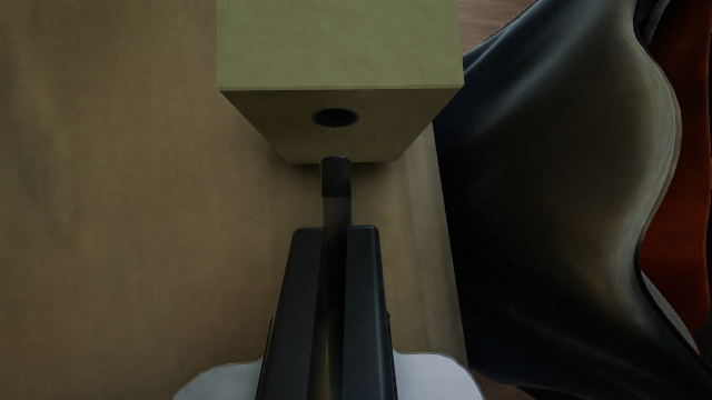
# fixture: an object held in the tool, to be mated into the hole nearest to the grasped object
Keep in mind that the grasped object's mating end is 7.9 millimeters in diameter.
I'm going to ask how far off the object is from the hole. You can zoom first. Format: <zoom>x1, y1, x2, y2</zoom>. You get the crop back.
<zoom>220, 80, 430, 290</zoom>
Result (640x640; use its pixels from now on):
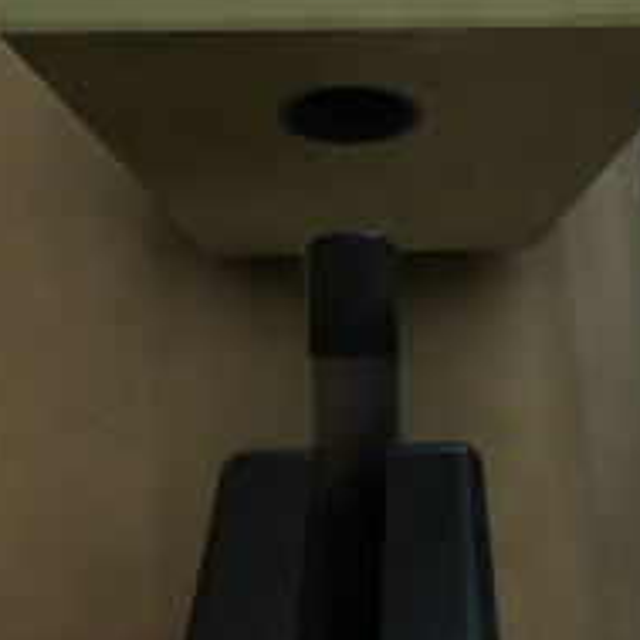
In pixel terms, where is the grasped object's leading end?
(349, 235)
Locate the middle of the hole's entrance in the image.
(350, 117)
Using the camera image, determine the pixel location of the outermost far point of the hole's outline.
(351, 142)
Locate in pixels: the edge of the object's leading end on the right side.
(396, 234)
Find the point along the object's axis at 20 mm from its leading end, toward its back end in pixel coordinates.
(357, 466)
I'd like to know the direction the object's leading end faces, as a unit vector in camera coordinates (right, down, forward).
[-0.03, -1.00, -0.05]
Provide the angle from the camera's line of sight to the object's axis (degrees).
83
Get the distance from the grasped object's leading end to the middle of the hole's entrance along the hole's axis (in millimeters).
9.0
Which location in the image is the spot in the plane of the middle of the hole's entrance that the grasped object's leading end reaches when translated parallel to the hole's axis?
(346, 133)
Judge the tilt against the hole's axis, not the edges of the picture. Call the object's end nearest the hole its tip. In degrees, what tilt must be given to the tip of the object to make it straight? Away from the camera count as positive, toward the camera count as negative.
+8°
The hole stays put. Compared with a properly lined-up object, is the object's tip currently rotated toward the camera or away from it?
The tip is rotated 8° toward the camera.
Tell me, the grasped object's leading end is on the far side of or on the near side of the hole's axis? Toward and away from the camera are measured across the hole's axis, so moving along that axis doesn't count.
Far side
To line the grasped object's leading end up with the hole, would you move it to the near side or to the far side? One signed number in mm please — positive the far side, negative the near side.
-3.2
